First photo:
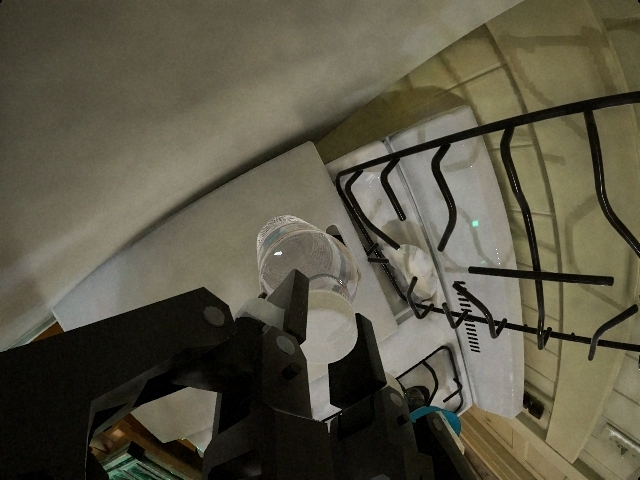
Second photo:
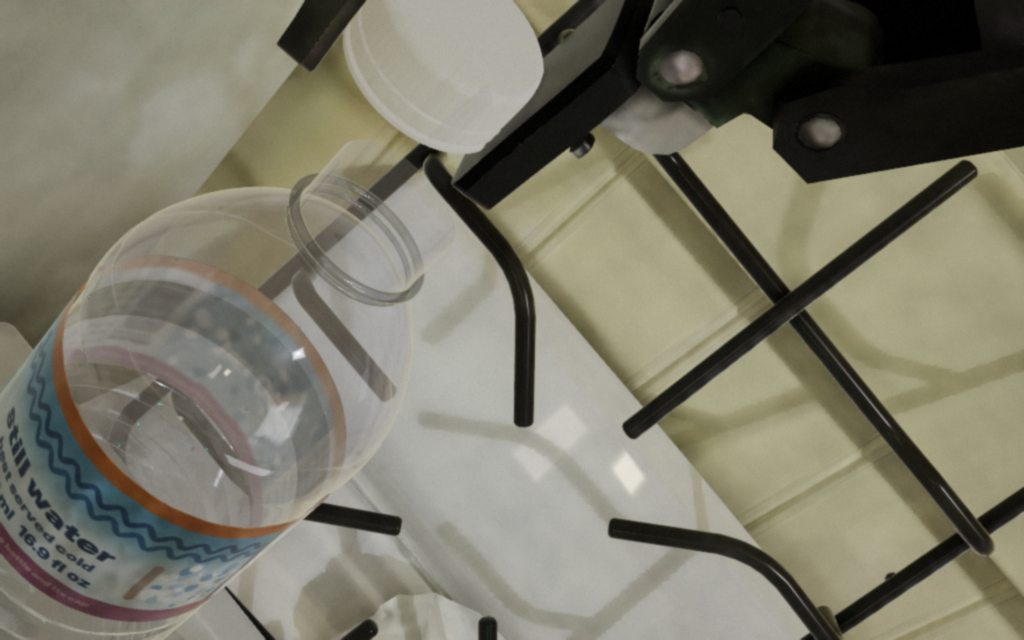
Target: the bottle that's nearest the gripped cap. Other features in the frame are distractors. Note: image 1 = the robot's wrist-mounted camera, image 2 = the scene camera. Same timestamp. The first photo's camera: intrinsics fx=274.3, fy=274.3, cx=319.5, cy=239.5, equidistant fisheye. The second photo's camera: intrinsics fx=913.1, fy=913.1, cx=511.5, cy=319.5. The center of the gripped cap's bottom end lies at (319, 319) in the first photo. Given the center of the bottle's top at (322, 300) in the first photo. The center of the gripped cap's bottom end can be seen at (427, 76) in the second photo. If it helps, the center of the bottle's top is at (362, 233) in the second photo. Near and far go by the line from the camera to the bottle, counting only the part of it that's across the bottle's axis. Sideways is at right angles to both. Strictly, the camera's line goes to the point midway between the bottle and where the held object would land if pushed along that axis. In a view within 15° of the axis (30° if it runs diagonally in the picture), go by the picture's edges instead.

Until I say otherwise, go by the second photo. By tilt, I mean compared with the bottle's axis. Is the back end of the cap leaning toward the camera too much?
Yes
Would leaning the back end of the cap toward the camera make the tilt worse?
Yes
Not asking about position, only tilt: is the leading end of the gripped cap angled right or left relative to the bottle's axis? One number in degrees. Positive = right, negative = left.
1.4
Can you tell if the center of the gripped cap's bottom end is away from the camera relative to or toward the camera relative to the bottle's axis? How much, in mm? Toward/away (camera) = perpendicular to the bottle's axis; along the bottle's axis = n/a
Toward, 3.4 mm
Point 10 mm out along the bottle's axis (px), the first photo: (327, 308)
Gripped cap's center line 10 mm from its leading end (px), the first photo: (319, 335)
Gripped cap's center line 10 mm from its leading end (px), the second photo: (462, 33)
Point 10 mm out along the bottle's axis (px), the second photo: (397, 197)
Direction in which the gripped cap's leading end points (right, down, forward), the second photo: [-0.58, 0.45, 0.68]
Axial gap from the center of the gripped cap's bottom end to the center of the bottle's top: 30.8 mm
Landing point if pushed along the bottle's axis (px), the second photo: (313, 203)
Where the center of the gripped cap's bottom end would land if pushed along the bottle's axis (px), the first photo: (305, 293)
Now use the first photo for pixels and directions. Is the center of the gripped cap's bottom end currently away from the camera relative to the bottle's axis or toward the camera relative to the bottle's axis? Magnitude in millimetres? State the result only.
Toward, 8.3 mm
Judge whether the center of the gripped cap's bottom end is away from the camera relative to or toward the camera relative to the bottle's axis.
Toward
